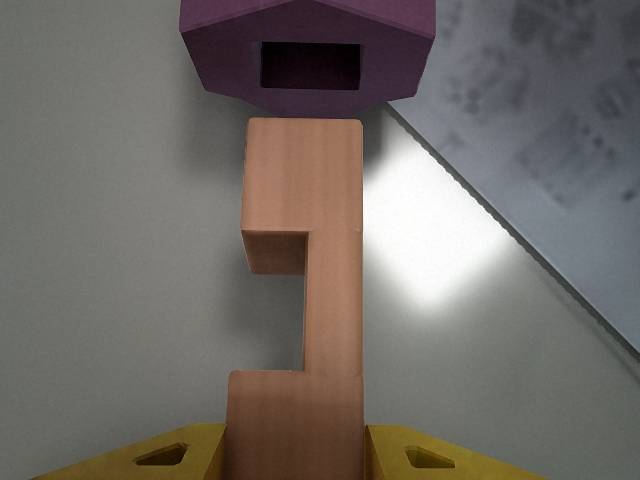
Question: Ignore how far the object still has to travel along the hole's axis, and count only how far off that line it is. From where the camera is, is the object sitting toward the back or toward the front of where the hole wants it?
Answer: front

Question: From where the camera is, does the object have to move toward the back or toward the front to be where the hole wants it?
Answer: back

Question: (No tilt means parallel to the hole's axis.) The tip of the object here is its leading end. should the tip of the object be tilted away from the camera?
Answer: no

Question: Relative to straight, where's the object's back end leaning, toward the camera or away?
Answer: It's leaning toward the camera.
